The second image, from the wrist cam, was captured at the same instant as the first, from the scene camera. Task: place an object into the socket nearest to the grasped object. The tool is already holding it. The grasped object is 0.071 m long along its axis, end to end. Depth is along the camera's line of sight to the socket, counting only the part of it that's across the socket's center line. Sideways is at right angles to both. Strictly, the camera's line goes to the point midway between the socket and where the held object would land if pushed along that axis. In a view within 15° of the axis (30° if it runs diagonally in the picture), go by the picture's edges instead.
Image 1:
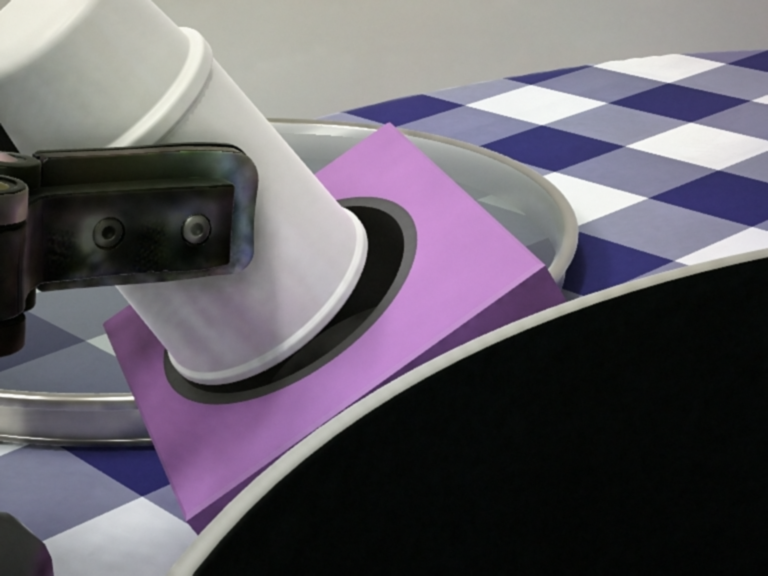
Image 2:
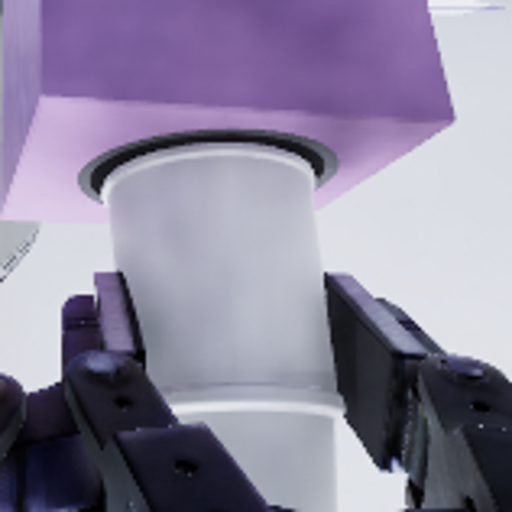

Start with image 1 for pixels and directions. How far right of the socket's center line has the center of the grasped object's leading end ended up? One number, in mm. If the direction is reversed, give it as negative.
-2.8
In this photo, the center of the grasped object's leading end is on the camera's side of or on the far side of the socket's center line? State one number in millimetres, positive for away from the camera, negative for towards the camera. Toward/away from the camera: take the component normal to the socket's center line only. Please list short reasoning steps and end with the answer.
Image 1: leading end at [268, 295], socket at [287, 295]
Image 2: leading end at [205, 185], socket at [204, 178]
Let g be the gap along the axis, d the offset away from image 1's camera, and s the offset to the right in image 1
s ≈ -2.8 mm
In image 1 it looks 2.1 mm out along the axis: 0.88 g + 0.48 d = 2.1
In image 2 it looks 0.1 mm across the axis (right is positive): 0.93 d - 0.36 s = 0.1
Solving: g = 2.9 mm, d = -1.0 mm
Answer: -1.0
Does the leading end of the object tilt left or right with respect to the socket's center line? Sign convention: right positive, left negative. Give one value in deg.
3
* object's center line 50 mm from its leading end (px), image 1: [106, 100]
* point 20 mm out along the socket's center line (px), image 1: [231, 218]
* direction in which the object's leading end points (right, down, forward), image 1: [0.52, 0.68, 0.51]
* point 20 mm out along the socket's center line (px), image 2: [212, 264]
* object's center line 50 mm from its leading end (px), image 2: [232, 423]
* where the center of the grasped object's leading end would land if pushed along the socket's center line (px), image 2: [204, 173]
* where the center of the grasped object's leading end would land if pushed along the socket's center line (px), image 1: [276, 306]
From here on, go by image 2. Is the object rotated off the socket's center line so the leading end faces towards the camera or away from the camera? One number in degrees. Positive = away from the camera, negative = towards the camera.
3
